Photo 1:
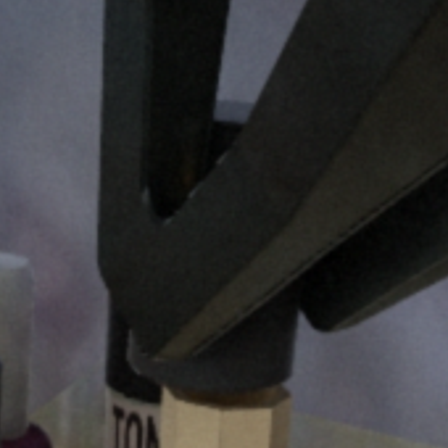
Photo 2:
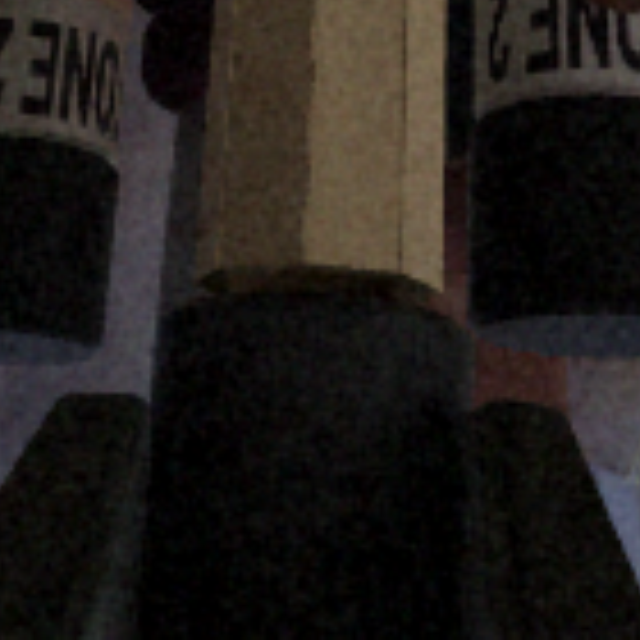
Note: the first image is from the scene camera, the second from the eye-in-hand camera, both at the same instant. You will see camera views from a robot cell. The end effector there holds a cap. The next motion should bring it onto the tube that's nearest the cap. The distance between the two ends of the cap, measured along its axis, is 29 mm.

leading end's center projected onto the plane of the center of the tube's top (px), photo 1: [209, 379]
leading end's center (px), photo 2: [315, 322]
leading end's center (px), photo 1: [210, 369]

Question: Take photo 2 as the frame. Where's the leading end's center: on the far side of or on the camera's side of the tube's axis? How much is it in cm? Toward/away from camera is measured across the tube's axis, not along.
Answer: 0.36 cm to the far side

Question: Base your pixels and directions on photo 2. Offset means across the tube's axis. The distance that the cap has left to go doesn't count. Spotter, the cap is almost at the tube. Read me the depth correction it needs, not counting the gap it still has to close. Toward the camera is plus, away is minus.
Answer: +3.6 mm
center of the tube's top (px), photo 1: [227, 389]
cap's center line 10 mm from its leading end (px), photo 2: [305, 506]

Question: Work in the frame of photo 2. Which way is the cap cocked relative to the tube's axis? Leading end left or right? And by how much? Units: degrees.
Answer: 1° right

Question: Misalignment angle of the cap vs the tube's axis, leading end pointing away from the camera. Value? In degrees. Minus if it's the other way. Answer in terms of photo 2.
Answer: 1
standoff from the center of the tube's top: 0.12 cm
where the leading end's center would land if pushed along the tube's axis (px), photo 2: [316, 301]
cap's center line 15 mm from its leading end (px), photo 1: [221, 239]
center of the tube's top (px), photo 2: [318, 289]
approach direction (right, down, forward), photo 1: [-0.08, 0.95, 0.29]
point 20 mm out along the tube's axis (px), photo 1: [239, 211]
